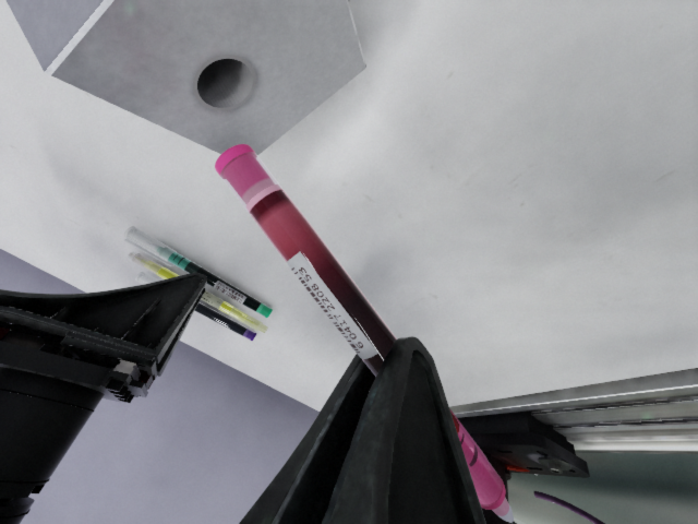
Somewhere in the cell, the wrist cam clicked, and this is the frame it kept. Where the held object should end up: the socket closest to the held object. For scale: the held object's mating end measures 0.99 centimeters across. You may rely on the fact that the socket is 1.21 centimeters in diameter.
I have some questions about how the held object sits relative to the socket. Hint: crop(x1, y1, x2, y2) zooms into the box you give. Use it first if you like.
crop(110, 0, 400, 290)
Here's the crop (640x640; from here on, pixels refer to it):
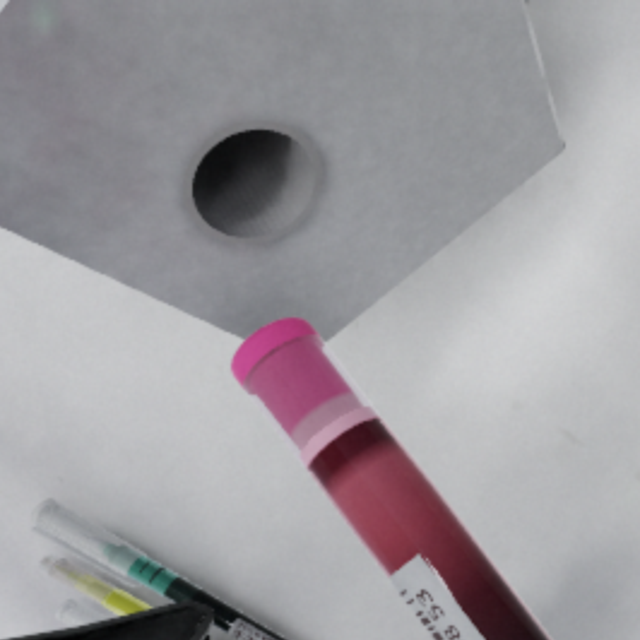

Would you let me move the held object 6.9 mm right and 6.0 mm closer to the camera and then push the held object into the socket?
Not yet. Swing the held object's rear end 7.3° left and 9.4° closer to the camera, pivoting on its leading end. Then make that move, and guide it straight in.
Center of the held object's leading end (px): (269, 345)
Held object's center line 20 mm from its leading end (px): (387, 498)
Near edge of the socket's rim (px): (230, 135)
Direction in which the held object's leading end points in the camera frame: [-0.60, -0.79, -0.11]
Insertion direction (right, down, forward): [-0.51, -0.86, 0.07]
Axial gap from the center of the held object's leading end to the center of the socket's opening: 11.1 mm
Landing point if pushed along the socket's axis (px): (218, 258)
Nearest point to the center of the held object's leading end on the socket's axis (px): (311, 281)
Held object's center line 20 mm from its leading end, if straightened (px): (362, 506)
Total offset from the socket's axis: 9.2 mm
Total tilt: 11.9°
